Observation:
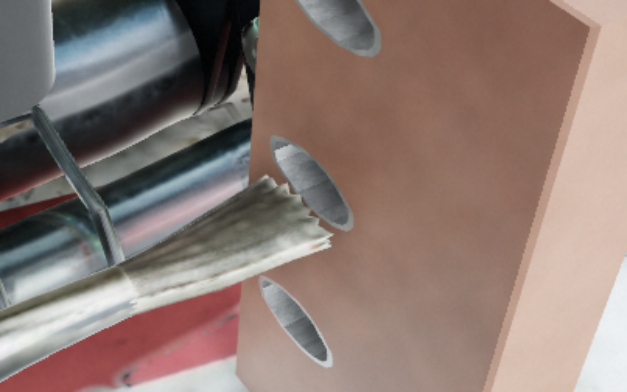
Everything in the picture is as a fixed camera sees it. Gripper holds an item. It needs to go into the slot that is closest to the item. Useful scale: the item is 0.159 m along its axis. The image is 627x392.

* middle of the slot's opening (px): (310, 181)
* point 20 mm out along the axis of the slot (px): (197, 230)
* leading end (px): (301, 208)
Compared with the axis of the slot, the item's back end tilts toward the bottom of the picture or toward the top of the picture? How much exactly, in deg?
0°
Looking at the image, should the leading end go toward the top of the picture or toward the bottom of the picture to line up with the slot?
up
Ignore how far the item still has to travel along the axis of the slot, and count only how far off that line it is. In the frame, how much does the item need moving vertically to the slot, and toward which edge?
3.3 mm, toward the top edge
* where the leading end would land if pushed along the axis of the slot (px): (312, 204)
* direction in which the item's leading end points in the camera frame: [0.85, -0.33, 0.41]
